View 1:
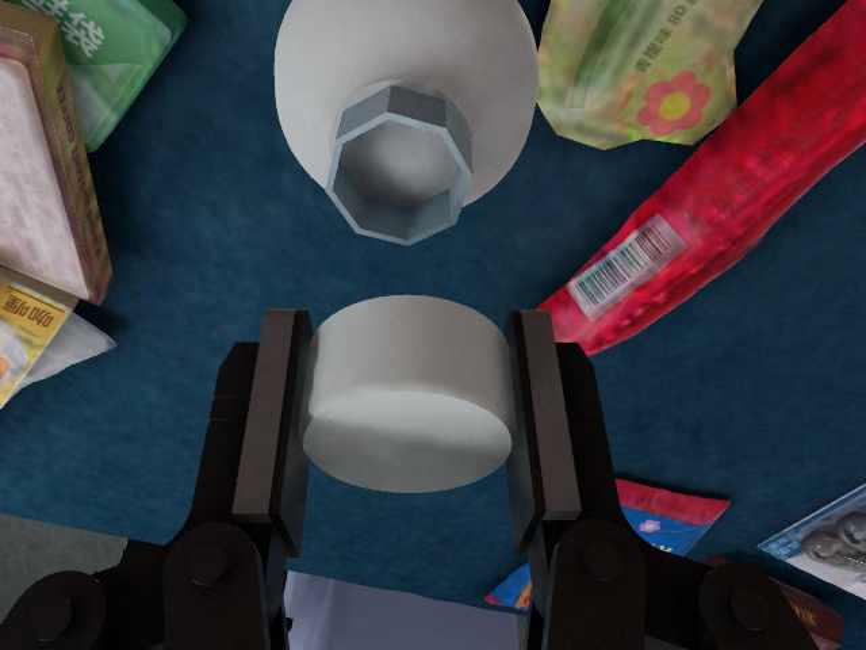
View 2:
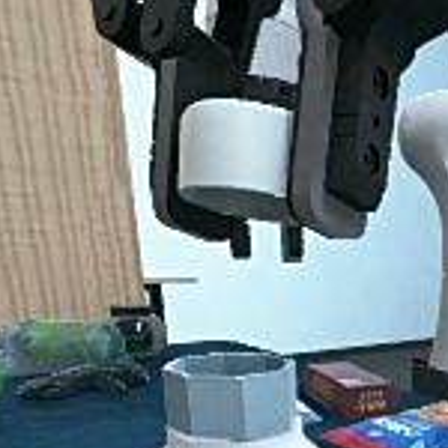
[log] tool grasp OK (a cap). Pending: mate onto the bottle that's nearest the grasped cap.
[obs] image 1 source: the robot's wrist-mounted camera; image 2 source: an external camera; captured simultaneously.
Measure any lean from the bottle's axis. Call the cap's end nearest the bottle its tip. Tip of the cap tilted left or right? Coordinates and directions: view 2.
Left
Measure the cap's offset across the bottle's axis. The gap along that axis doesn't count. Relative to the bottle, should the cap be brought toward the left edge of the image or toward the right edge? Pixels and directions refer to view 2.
It should be brought toward the left edge.
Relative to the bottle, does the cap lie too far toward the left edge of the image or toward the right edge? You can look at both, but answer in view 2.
It lies too far toward the right edge.
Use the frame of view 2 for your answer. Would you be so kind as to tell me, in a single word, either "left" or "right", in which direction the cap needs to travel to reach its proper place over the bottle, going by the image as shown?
left
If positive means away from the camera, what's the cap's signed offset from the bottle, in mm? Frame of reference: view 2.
+14.1 mm
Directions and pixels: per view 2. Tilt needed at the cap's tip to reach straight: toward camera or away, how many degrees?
Away, 8°
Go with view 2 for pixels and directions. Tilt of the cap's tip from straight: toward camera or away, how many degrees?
Toward, 8°
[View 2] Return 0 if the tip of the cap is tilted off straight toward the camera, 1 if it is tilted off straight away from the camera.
0
